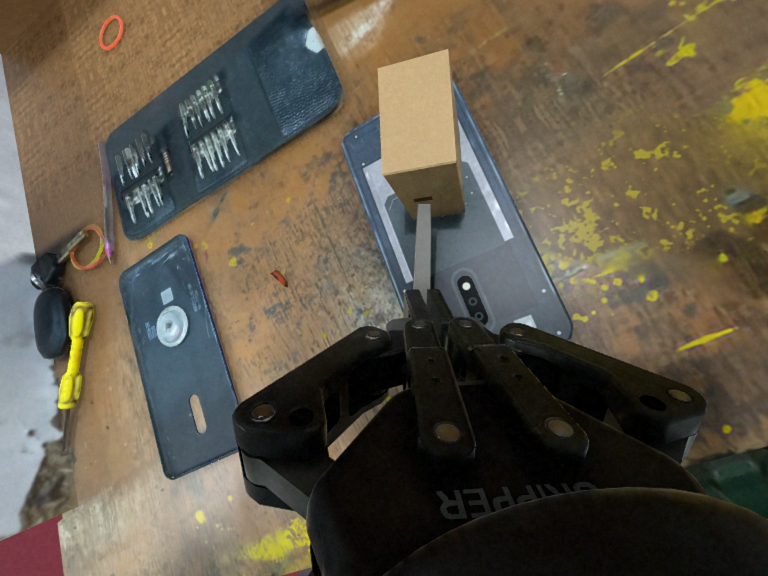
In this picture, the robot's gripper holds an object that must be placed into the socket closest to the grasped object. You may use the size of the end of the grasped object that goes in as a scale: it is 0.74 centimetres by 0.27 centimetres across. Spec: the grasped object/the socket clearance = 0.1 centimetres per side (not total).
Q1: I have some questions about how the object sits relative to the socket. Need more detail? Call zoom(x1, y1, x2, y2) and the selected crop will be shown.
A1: zoom(370, 170, 470, 270)
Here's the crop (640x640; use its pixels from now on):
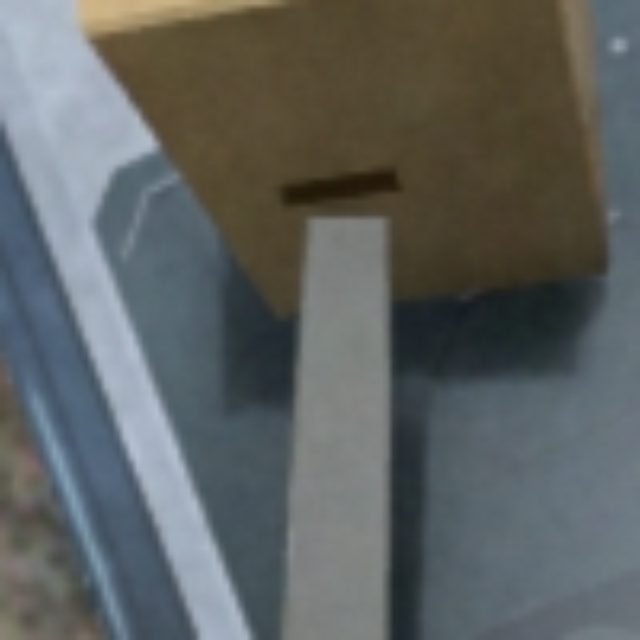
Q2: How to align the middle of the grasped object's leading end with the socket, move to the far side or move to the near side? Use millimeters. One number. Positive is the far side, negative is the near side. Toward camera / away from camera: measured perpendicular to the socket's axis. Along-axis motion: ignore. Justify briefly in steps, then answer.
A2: Leading end at (346, 217), socket at (337, 188)
Gap along the axis ≈ 4.9 mm
Pushed straight in, it lands at (342, 155)
Its miss has a component of 32.2 px to the near side
Scale that way ≈ 5.07 px/mm
Offset = 32.2 / 5.07 = 6.4 mm
Final answer: 6.4
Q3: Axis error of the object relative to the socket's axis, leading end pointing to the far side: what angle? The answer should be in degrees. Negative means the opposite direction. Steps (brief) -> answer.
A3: If it were straight, the object would be seen about 69° from end-on
It's seen about 89° from end-on
Its tail end leans 89 - 69 = 20° to the far side, so its leading end points to the near side
Final answer: -20
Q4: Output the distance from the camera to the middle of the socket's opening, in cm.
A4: 17.2 cm
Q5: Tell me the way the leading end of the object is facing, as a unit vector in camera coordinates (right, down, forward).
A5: [0.00, -0.97, -0.23]
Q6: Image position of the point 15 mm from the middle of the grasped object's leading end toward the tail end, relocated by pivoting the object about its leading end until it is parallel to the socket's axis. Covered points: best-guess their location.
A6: (358, 413)
